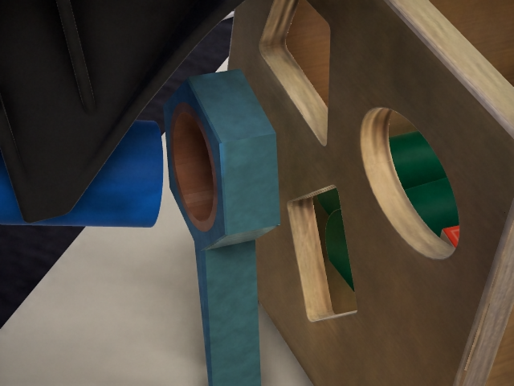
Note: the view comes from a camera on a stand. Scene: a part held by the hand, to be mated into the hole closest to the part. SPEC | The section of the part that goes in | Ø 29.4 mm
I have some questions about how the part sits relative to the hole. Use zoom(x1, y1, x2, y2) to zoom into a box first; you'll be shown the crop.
zoom(60, 70, 240, 250)
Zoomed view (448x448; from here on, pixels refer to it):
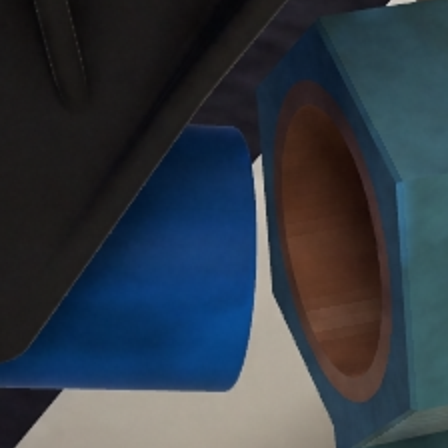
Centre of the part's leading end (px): [232, 259]
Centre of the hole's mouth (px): [330, 241]
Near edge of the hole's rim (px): [375, 233]
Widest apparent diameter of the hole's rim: 276 px
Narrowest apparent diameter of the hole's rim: 87 px
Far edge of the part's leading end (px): [209, 266]
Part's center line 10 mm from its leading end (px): [143, 256]
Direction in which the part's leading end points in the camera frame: [0.97, 0.03, 0.26]
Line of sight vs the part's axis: 79 degrees
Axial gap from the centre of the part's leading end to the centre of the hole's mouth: 11.6 mm
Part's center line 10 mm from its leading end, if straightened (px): [146, 275]
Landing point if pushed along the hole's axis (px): [330, 241]
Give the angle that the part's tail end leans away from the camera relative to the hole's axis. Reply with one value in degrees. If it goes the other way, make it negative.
6
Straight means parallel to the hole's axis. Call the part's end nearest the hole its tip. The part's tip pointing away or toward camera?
toward
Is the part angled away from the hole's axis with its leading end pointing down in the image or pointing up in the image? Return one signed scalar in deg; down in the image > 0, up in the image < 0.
12
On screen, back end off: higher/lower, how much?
Higher, 12°
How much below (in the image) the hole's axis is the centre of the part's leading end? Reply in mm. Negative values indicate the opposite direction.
0.0
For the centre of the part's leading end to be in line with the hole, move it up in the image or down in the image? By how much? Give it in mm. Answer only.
0.0 mm
